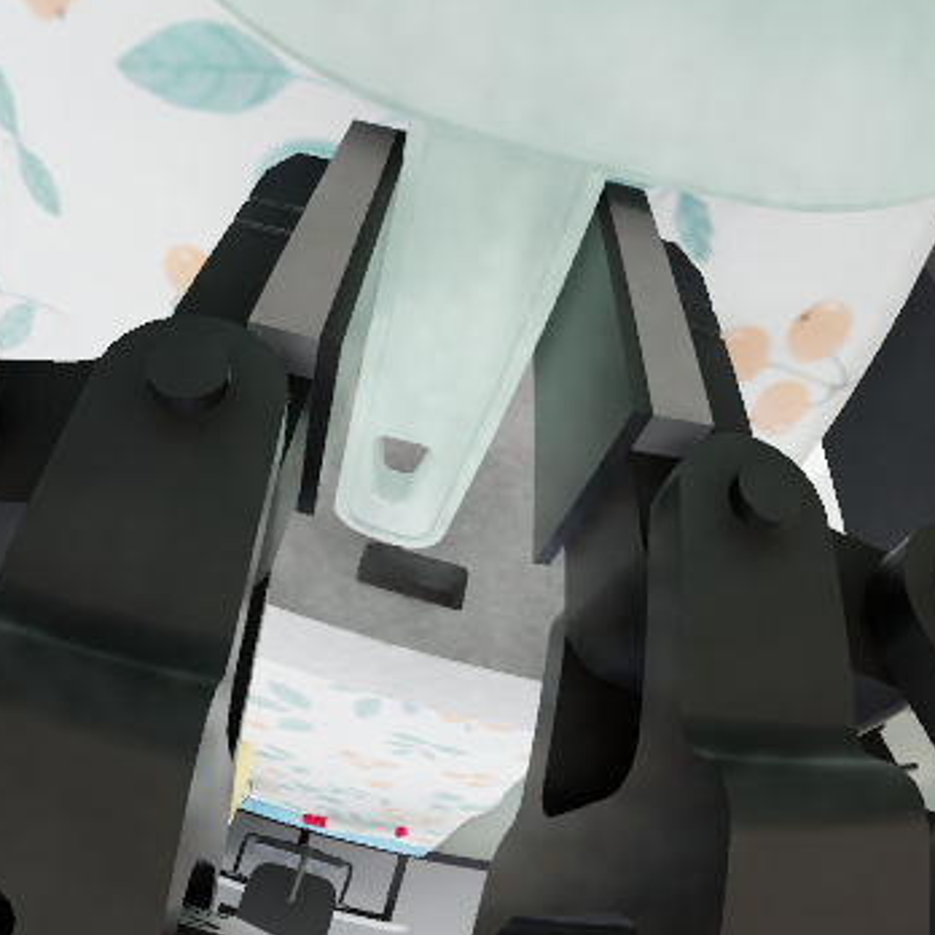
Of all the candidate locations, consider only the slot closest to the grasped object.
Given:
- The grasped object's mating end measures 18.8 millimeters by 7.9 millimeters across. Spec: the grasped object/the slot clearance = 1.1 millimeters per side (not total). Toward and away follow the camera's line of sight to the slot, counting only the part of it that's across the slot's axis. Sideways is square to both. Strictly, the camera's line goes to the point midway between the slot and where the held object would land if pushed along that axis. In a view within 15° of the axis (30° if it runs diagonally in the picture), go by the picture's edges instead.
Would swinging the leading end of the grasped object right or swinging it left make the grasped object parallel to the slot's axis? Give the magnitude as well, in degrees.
right, 1 deg
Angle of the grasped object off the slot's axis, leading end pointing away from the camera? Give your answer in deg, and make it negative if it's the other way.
3
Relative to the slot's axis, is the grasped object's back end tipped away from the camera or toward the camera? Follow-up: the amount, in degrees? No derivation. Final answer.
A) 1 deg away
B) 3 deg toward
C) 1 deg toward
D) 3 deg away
B
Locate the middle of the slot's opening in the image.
(413, 574)
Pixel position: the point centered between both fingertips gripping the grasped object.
(477, 255)
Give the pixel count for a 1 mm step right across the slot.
5.2
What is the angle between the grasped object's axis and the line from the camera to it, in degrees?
31 deg
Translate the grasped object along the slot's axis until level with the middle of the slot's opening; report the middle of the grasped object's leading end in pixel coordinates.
(371, 563)
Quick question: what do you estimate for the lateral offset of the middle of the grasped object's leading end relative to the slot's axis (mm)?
8.3 mm
